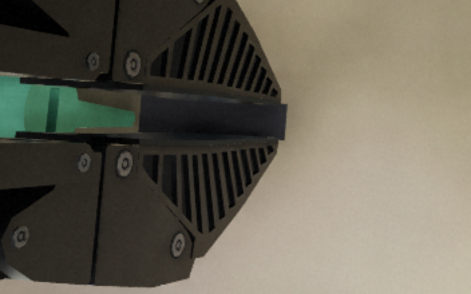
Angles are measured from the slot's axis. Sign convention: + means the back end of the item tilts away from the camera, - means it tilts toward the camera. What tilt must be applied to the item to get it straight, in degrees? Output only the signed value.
-6
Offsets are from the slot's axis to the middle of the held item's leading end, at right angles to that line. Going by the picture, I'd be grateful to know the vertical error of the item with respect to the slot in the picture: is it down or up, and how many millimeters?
Up, 0.7 mm
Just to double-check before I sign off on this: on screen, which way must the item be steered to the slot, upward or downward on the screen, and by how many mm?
Downward, 0.7 mm
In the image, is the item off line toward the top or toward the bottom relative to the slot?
Toward the top
